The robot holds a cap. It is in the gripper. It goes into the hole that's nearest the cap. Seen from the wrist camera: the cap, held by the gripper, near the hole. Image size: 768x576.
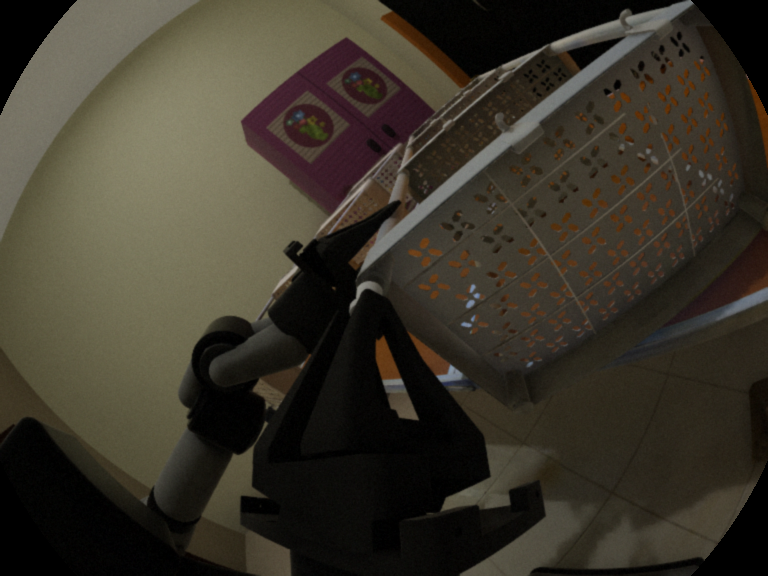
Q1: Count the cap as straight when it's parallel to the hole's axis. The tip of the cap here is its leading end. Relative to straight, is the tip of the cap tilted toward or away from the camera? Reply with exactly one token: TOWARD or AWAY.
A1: TOWARD

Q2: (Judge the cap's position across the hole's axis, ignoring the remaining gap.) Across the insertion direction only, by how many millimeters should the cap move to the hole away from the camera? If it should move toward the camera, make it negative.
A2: +9 mm

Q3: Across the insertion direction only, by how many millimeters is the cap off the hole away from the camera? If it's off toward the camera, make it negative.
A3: -9 mm

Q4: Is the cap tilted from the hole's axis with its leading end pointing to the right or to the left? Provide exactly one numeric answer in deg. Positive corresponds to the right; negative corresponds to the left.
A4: -10

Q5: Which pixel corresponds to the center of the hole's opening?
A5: (373, 285)

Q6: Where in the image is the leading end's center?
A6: (369, 289)

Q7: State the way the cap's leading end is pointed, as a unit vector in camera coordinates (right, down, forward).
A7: [-0.01, -0.74, 0.67]

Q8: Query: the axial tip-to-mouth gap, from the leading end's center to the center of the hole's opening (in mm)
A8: 16

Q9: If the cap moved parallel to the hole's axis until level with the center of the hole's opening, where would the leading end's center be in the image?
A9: (374, 272)

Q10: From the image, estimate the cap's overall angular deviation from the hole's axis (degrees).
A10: 14
